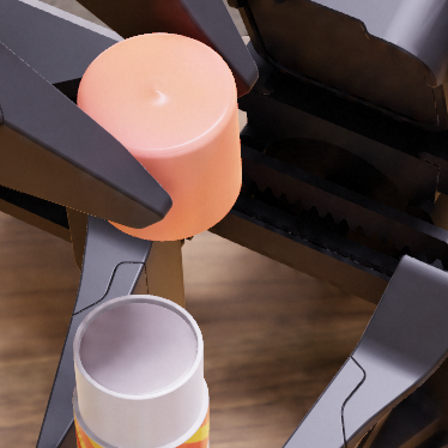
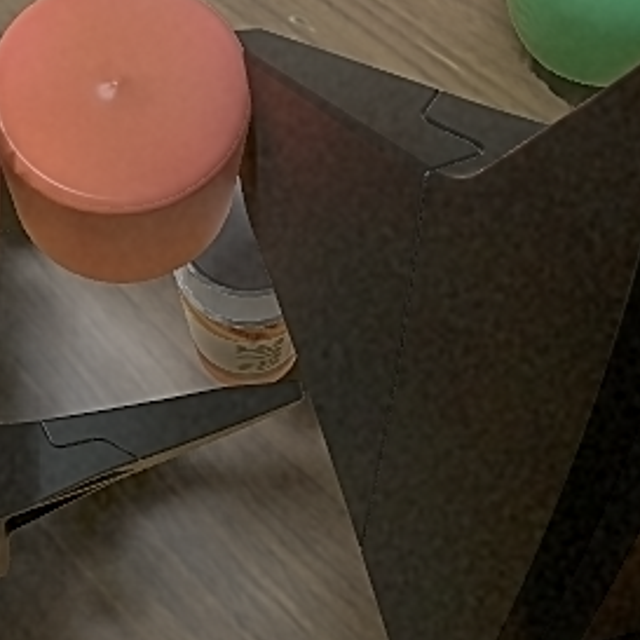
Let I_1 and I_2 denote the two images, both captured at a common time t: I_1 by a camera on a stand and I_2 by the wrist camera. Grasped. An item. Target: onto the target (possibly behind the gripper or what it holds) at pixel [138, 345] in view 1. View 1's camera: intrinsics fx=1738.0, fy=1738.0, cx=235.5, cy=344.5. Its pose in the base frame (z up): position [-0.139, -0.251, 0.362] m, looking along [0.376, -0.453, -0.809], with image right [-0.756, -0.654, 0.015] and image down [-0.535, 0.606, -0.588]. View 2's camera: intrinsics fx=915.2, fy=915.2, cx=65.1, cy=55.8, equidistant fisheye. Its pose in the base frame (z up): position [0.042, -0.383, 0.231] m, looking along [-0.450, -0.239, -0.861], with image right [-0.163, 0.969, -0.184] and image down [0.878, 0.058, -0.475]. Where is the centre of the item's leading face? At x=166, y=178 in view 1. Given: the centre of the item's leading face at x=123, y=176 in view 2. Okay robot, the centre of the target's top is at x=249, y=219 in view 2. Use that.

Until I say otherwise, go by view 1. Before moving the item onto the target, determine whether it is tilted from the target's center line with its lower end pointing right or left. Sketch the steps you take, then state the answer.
Lower end at x=166, y=178
20 mm back along its center line: x=158, y=109
If it were straight, that would be at x=163, y=100
The difference has a component of 6.0 px left
At about 5.87 px/mm, that's 6.0 / 5.87 = 1.0 mm
Its top leans asin(1.0 / 20) = 3° that way, so its lower end points right
So: Right

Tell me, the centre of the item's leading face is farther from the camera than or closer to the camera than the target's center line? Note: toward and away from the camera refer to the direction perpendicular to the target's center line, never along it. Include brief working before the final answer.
View 1: lower end at x=166, y=178, target at x=138, y=345
View 2: lower end at x=123, y=176, target at x=249, y=219
Let g be the gap along the axis, d the offset away from view 1's camera, and s the offset to the right in view 1
s ≈ 6.4 mm
In view 1 it looks 29.8 mm out along the axis: 0.59 g + 0.81 d - 0.01 s = 29.8
In view 2 it looks 5.3 mm out along the axis: 0.31 g - 0.6 d + 0.74 s = 5.3
Solving: g = 30.4 mm, d = 14.7 mm
So: Farther

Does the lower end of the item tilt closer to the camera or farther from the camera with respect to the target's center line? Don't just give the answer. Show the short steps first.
If it were straight, the item would be seen about 42° from end-on
It's seen about 36° from end-on
Its top leans 42 - 36 = 6° closer to the camera, so its lower end points farther from the camera
So: Farther

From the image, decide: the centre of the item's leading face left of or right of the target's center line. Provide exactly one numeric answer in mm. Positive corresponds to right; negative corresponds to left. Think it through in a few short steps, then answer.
Lower end at x=166, y=178, target at x=138, y=345
Gap along the axis ≈ 30.3 mm
Pushed straight on, it lands at x=168, y=282
Its miss has a component of 33.2 px right
Scale that way ≈ 5.23 px/mm
Offset = 33.2 / 5.23 = 6.3 mm
So: 6.3

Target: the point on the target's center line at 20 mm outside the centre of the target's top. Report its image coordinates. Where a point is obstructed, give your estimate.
x=134, y=279

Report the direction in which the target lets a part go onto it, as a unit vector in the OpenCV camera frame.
[-0.01, 0.59, 0.81]

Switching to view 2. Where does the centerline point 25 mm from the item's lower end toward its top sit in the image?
x=117, y=80

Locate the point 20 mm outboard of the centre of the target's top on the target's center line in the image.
x=249, y=172

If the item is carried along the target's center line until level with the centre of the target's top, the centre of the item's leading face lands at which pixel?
x=148, y=246
